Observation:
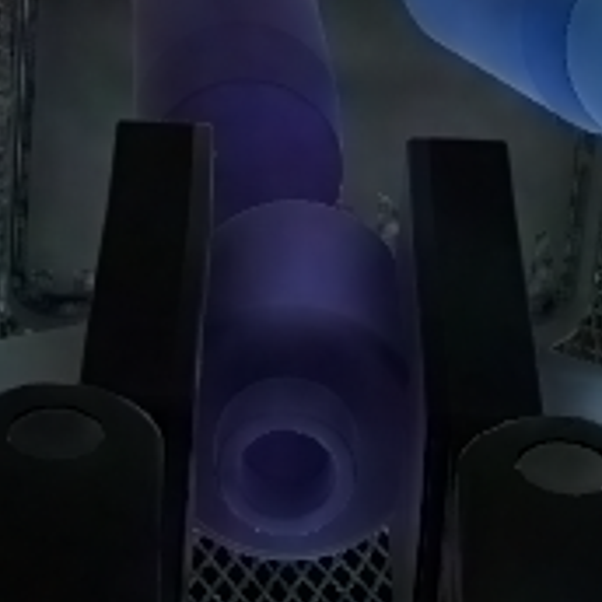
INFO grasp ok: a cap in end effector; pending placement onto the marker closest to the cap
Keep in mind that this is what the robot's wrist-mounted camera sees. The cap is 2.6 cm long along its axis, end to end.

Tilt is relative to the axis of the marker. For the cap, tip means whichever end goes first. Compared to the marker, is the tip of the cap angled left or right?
Right.

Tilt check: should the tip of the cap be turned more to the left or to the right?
left

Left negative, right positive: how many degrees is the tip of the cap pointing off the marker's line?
6°

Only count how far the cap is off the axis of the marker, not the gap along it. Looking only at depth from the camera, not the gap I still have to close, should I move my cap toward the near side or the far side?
Toward the near side.

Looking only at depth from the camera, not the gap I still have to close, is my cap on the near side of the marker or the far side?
It's on the far side.

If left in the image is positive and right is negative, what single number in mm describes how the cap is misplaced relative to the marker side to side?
-1.9 mm

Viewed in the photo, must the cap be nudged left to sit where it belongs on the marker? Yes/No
Yes
